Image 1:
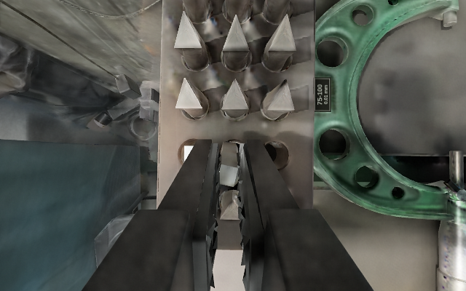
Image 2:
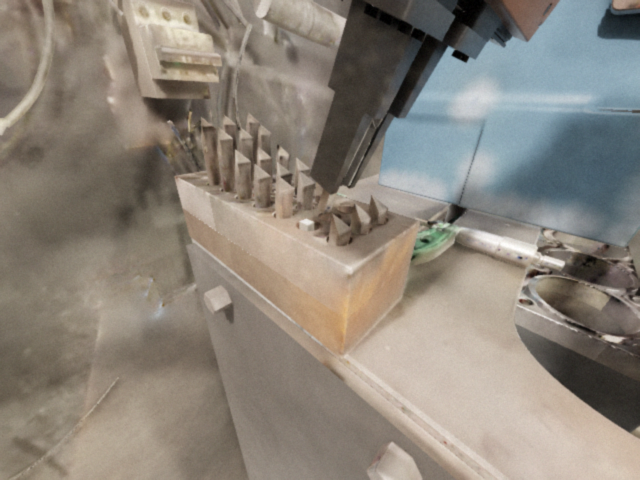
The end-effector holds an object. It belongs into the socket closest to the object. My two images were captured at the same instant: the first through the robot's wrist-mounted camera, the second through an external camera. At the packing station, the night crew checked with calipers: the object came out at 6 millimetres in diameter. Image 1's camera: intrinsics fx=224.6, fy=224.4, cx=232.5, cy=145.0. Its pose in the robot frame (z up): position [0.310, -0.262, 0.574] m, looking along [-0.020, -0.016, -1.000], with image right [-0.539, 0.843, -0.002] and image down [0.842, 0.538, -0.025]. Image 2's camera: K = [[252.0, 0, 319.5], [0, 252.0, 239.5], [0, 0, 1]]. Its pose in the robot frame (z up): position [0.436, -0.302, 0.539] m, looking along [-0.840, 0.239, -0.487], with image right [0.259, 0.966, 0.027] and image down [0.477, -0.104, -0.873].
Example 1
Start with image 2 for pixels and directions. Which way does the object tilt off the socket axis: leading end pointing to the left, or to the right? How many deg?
left, 14°

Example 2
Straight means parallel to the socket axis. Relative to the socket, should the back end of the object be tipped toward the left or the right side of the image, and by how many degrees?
Toward the left side, 14 degrees

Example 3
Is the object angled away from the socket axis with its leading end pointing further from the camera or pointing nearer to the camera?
further

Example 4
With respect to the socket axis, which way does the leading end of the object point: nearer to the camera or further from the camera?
further

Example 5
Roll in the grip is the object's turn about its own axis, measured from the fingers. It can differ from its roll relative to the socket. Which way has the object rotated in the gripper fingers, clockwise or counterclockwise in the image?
Clockwise

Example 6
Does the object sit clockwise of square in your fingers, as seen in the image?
Yes
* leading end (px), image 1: (229, 149)
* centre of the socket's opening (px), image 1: (234, 154)
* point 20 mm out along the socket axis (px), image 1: (234, 156)
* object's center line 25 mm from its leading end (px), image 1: (228, 173)
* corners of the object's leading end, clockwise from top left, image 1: (223, 140), (238, 143), (234, 157), (220, 154)
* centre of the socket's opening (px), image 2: (329, 216)
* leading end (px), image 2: (324, 210)
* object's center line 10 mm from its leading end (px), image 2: (329, 195)
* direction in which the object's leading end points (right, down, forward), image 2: [-0.26, 0.74, 0.62]
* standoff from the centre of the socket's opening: 3.6 mm
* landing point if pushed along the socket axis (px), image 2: (324, 216)
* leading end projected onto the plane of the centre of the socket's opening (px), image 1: (229, 149)
